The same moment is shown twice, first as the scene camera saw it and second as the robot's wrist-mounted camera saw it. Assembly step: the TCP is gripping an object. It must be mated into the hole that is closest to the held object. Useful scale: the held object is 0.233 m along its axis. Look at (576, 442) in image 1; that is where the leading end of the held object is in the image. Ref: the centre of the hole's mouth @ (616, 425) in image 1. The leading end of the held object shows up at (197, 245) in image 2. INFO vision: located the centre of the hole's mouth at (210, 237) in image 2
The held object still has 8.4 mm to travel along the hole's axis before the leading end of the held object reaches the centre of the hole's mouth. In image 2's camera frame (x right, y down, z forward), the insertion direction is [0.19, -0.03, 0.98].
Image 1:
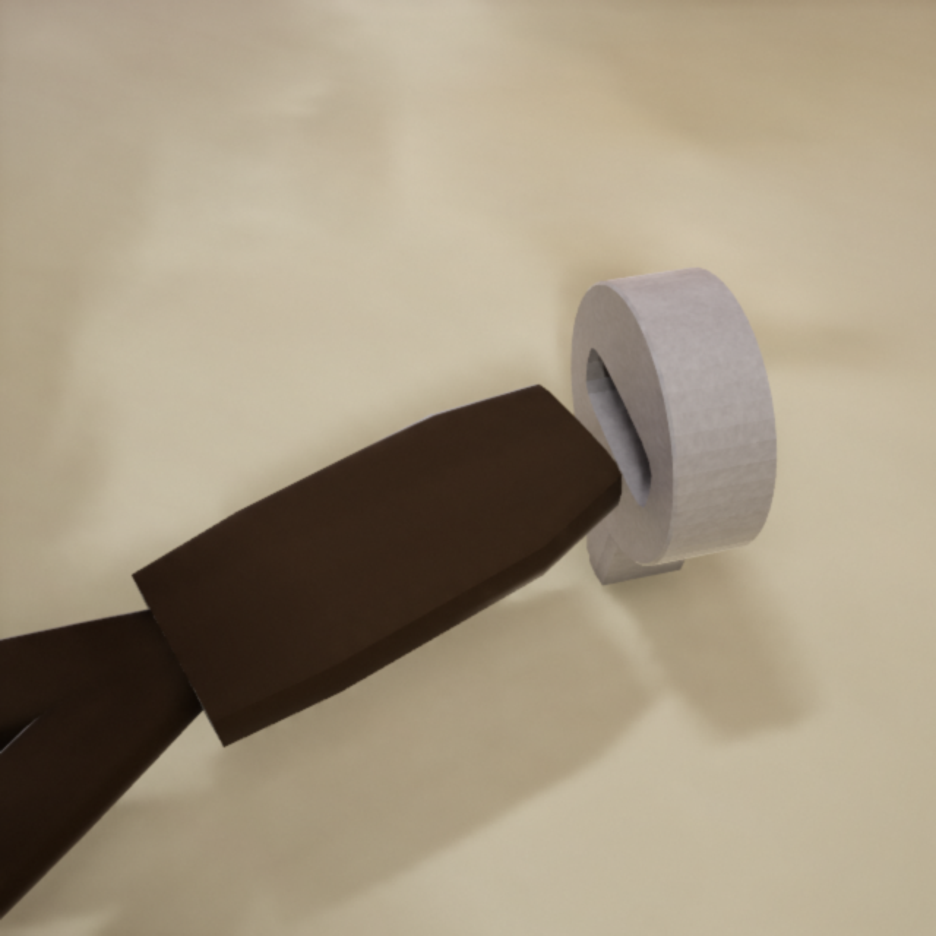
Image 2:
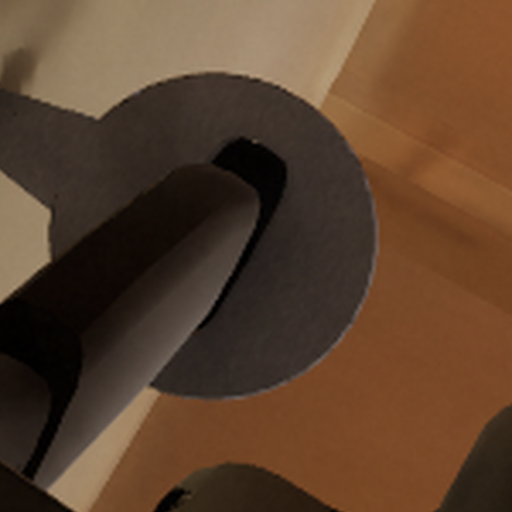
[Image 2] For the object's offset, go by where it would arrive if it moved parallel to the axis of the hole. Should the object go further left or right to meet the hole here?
right

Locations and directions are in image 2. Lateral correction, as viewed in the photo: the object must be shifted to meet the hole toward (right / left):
Right

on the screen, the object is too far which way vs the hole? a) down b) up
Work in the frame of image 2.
a

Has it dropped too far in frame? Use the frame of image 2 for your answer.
Yes

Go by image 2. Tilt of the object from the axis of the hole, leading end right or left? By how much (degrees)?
Right, 13°

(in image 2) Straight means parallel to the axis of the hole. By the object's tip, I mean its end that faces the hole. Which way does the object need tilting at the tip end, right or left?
Left

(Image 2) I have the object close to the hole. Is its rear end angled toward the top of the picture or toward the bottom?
Bottom

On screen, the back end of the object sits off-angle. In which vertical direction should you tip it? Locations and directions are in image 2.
Up
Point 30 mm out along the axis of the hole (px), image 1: (462, 452)
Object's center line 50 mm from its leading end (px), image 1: (347, 573)
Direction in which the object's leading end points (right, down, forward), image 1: [0.82, -0.46, 0.34]
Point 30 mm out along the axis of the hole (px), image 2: (194, 241)
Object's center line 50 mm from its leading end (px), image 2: (83, 353)
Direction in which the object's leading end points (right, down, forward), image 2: [0.40, -0.30, 0.87]
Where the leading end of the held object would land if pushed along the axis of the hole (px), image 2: (201, 244)
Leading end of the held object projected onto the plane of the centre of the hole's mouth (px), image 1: (619, 434)
